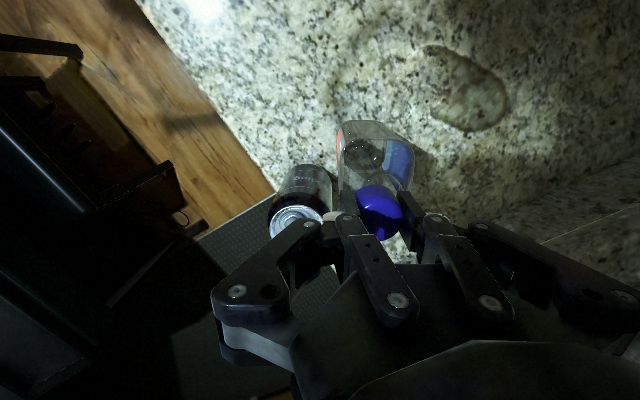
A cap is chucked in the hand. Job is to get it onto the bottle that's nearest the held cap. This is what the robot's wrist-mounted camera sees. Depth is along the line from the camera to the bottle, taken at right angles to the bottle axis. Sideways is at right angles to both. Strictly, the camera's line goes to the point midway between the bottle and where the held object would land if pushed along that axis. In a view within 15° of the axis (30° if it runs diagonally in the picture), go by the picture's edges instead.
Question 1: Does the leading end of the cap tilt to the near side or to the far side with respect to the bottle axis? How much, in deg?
Near side, 5°
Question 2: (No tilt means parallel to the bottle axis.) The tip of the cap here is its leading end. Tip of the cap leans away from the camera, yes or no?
No
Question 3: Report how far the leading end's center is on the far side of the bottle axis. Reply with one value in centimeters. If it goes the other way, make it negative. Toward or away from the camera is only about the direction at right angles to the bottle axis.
-0.5
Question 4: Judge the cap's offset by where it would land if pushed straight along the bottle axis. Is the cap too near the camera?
Yes
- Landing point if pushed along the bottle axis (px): (369, 197)
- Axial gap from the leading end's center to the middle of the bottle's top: 1.3 cm
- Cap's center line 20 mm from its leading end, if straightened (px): (377, 221)
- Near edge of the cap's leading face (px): (363, 186)
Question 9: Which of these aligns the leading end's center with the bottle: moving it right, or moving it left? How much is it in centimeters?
Right, 1.1 cm
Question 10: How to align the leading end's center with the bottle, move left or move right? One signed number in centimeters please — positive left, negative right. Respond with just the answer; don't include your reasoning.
-1.1
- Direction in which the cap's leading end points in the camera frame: [-0.02, -0.48, 0.88]
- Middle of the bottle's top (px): (386, 198)
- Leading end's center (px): (372, 206)
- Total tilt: 5°
